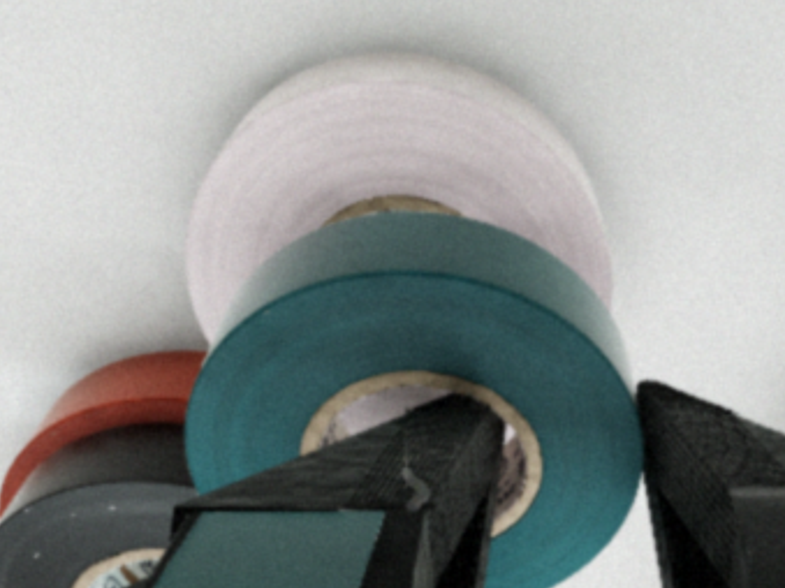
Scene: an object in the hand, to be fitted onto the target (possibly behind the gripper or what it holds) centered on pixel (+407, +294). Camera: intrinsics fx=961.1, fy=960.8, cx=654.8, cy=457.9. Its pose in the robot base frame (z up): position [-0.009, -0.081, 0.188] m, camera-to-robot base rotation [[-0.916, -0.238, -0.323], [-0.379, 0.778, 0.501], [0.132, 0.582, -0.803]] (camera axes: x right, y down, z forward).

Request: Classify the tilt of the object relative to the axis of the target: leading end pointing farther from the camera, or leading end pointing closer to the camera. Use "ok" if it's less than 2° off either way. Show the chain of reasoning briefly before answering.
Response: If it were straight, the object would be seen about 32° from end-on
It's seen about 36° from end-on
Its back end leans 36 - 32 = 4° farther from the camera, so its leading end points closer to the camera
Final answer: closer

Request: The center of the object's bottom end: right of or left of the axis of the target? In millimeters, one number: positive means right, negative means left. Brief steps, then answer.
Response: Leading end at (431, 399), target at (407, 294)
Gap along the axis ≈ 20.4 mm
Pushed straight on, it lands at (437, 342)
Its miss has a component of 35.6 px right
Scale that way ≈ 5.52 px/mm
Offset = 35.6 / 5.52 = 6.4 mm
Final answer: 6.4

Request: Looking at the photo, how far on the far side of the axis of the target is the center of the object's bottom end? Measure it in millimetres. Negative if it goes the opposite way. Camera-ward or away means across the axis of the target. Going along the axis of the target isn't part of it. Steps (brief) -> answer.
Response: Leading end at (431, 399), target at (407, 294)
Gap along the axis ≈ 20.4 mm
Pushed straight on, it lands at (437, 342)
Its miss has a component of 42.2 px farther from the camera
Scale that way ≈ 4.75 px/mm
Offset = 42.2 / 4.75 = 8.9 mm
Final answer: 8.9

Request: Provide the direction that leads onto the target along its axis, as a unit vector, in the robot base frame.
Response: [0.00, 0.00, -1.00]

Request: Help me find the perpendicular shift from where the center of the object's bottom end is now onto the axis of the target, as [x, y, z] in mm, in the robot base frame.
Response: [7.6, -7.9, 0.0]

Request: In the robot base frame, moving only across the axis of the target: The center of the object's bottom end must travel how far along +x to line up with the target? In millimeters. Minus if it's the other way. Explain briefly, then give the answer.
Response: Move right ≈ -6.5 mm, along [-0.99, -0.14, 0.00]
Move farther from the camera ≈ -8.9 mm, along [-0.14, 0.99, 0.00]
x: -6.5 × -0.99 + -8.9 × -0.14 = 7.7 mm
Final answer: 7.7

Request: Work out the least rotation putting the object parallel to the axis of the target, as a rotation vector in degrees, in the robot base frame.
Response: [4, 1, 0]
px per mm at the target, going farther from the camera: 4.9
